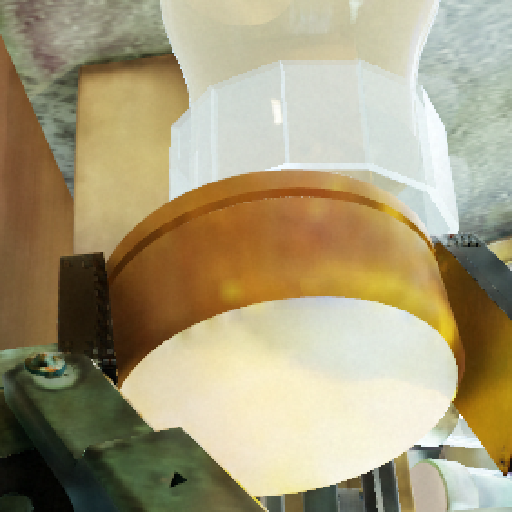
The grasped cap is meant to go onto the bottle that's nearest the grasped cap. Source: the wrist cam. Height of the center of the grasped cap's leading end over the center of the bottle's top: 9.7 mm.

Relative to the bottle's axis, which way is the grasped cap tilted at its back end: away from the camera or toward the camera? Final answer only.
toward

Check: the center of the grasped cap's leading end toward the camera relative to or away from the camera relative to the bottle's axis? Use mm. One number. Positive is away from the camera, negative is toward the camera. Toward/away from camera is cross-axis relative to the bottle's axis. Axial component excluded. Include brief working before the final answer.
Leading end at (262, 290), bottle at (308, 247)
Gap along the axis ≈ 9.7 mm
Pushed straight on, it lands at (260, 239)
Its miss has a component of 11.7 px toward the camera
Scale that way ≈ 3.15 px/mm
Offset = 11.7 / 3.15 = 3.7 mm
So: -3.7

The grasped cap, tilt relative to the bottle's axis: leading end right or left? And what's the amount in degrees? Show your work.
Leading end at (262, 290)
20 mm back along its center line: (282, 387)
If it were straight, that would be at (268, 404)
The difference has a component of 15.6 px right
At about 6.72 px/mm, that's 15.6 / 6.72 = 2.3 mm
Its back end leans asin(2.3 / 20) = 7° that way, so its leading end points left
So: left, 7°
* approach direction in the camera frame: [0.03, -0.88, 0.47]
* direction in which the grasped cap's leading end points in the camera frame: [-0.04, -0.74, 0.67]
